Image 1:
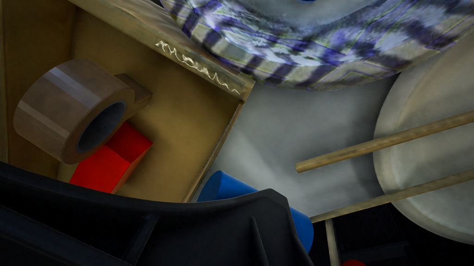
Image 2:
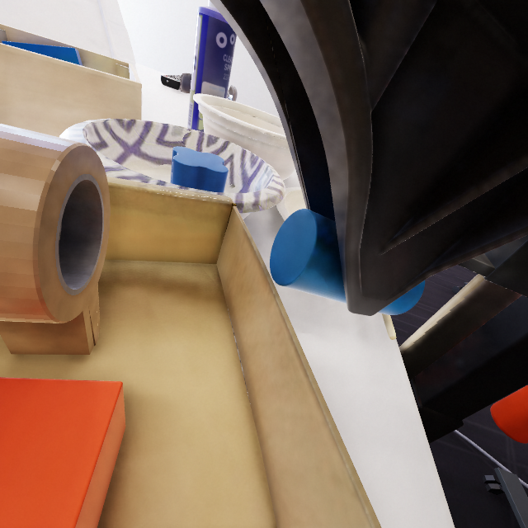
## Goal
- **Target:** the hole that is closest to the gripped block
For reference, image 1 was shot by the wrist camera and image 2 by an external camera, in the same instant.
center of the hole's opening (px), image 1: (103, 126)
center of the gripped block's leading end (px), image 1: (206, 196)
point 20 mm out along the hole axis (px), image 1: (136, 149)
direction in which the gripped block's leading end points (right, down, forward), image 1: [-0.83, -0.48, -0.27]
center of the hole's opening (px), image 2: (84, 235)
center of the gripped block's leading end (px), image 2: (289, 246)
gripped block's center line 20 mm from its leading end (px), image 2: (330, 261)
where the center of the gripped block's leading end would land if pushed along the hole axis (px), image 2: (89, 214)
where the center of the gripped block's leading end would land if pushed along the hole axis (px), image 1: (100, 122)
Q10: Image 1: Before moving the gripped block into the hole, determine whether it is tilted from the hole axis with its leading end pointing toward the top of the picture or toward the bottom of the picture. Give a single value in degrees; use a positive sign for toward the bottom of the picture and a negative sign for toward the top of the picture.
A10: +8.4
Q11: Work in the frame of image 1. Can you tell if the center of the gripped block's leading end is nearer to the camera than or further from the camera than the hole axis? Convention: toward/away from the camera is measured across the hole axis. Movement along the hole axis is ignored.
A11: nearer
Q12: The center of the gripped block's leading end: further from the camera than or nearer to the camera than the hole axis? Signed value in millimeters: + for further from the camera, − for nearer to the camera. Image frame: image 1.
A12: -6.3
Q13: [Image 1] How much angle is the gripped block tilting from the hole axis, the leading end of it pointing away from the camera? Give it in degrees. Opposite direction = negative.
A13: -7.7
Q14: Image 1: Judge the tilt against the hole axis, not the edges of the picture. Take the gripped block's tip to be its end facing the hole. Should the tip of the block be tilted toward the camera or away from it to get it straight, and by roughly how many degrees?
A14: Away from the camera, 7.7°
